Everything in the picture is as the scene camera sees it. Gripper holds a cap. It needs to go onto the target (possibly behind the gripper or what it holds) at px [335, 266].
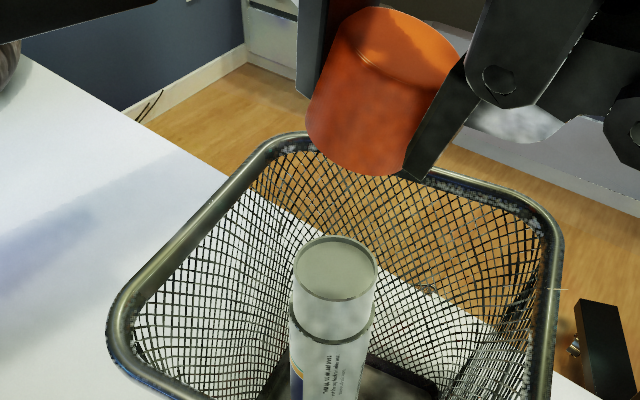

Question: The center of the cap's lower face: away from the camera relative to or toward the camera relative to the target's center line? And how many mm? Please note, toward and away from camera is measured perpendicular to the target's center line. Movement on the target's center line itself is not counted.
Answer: Away, 10 mm
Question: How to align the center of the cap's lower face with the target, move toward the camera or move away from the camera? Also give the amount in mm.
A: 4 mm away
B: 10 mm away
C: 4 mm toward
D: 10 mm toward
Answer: D
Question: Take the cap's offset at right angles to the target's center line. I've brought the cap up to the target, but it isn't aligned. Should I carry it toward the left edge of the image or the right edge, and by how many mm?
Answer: The left edge, 3 mm
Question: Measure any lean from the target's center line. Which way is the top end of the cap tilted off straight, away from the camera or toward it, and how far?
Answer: Toward the camera, 7 degrees
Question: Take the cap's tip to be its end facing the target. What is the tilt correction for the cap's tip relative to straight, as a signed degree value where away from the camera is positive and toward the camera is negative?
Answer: -7°
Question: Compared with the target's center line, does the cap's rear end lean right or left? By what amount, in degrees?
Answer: Right, 16°
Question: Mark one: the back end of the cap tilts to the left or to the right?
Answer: right
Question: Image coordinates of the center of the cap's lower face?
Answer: (359, 132)
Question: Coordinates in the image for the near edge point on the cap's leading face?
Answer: (353, 173)
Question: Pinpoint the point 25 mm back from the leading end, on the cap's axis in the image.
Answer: (404, 44)
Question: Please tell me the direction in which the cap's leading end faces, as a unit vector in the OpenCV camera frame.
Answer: [-0.30, 0.60, 0.75]
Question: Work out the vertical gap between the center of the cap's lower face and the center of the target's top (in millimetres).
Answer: 39 mm
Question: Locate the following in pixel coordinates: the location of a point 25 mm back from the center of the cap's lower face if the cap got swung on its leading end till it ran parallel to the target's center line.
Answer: (370, 30)
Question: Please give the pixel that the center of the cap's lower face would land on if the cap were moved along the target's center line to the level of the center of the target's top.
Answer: (347, 240)
